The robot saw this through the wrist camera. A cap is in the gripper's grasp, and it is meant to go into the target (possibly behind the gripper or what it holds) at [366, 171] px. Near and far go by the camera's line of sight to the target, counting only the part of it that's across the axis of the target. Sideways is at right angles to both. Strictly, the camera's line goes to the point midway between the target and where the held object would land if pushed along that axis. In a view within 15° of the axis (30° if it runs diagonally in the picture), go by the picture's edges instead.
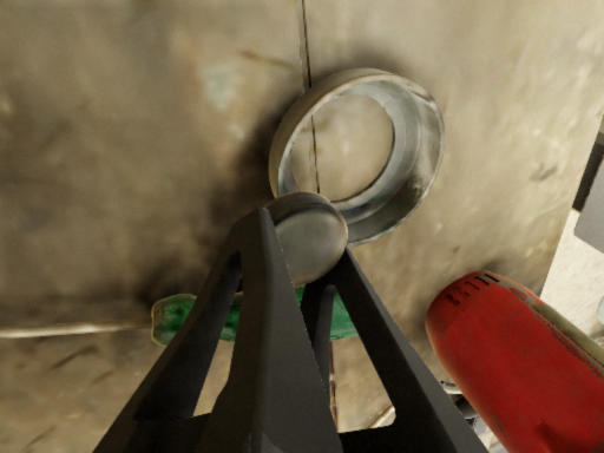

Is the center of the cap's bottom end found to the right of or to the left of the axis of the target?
left
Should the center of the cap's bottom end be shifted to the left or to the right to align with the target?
right
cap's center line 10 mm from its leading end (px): (304, 248)
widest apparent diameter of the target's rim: 181 px
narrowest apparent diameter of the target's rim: 136 px
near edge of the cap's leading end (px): (264, 204)
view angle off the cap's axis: 40 degrees
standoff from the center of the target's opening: 1 mm
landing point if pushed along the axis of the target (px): (292, 230)
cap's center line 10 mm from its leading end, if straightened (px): (304, 248)
